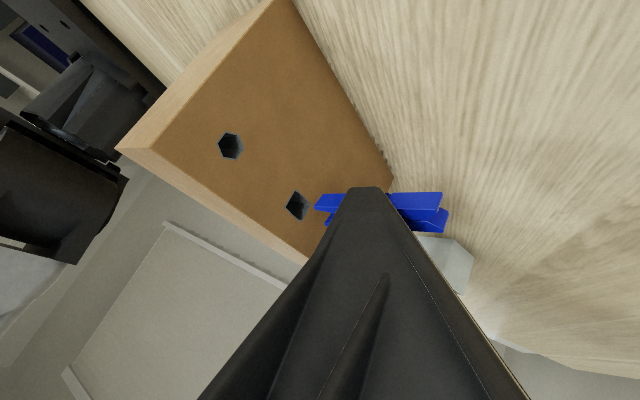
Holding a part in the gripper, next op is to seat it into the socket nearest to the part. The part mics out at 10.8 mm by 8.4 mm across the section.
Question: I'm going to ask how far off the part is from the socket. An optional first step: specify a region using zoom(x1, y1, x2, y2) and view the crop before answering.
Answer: zoom(240, 110, 420, 290)
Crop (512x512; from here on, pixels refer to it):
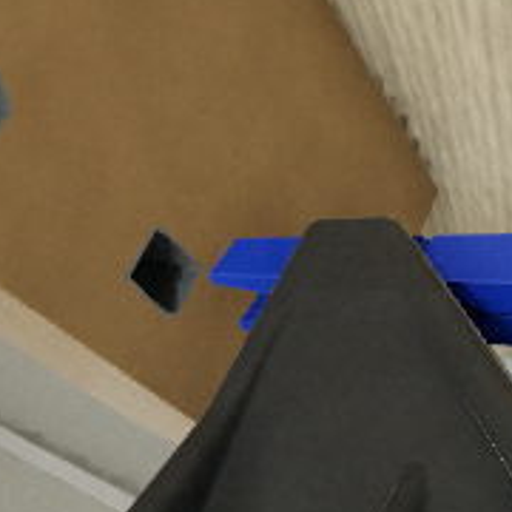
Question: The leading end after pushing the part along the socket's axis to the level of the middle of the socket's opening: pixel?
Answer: x=154, y=267
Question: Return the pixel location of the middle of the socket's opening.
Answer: x=165, y=273
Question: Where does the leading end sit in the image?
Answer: x=238, y=284
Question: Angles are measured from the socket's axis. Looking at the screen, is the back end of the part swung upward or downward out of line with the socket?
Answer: upward
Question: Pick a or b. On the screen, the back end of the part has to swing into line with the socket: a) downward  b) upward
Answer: a
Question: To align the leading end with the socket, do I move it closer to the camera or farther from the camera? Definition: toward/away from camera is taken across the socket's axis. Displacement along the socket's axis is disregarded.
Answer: farther
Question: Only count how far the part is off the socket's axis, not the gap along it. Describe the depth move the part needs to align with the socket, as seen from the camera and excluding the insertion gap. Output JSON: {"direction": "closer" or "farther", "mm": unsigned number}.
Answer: {"direction": "farther", "mm": 2.6}
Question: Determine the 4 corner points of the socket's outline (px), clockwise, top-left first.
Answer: x=157, y=227, x=200, y=267, x=173, y=316, x=127, y=279
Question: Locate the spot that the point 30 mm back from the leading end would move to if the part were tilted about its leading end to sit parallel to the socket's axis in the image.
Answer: x=434, y=325
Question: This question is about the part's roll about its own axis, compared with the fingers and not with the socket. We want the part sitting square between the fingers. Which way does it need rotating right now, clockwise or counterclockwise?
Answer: It needs rotating counterclockwise, by 17°.
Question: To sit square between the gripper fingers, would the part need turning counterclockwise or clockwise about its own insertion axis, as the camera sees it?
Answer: Counterclockwise
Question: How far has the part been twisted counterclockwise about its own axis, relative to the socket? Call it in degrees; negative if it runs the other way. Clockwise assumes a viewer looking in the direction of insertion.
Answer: -17
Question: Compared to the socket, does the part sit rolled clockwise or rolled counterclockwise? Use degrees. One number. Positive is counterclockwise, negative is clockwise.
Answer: -17
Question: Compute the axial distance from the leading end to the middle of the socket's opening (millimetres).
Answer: 17.8 mm
